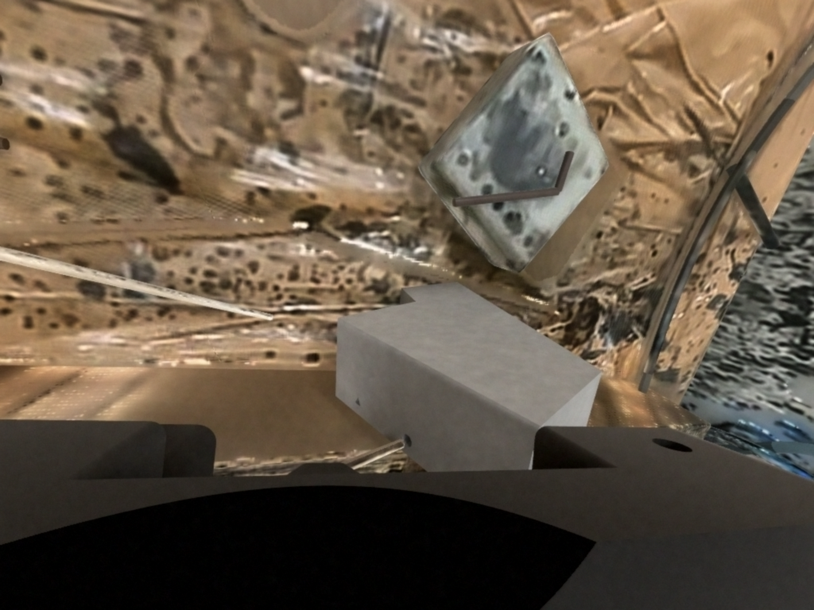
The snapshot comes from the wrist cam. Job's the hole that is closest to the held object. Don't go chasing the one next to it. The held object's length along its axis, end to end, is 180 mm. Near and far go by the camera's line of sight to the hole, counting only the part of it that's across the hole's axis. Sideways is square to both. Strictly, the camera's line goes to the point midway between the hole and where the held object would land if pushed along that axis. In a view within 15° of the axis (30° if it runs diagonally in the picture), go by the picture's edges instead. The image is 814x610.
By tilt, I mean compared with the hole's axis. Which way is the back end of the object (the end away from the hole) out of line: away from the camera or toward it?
Away from the camera
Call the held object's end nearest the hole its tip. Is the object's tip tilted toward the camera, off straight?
Yes.
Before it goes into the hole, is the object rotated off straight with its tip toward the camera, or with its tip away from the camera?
It's rotated with its tip toward the camera.
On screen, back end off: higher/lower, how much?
Higher, 6.9°
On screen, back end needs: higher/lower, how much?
Lower, 6.9°
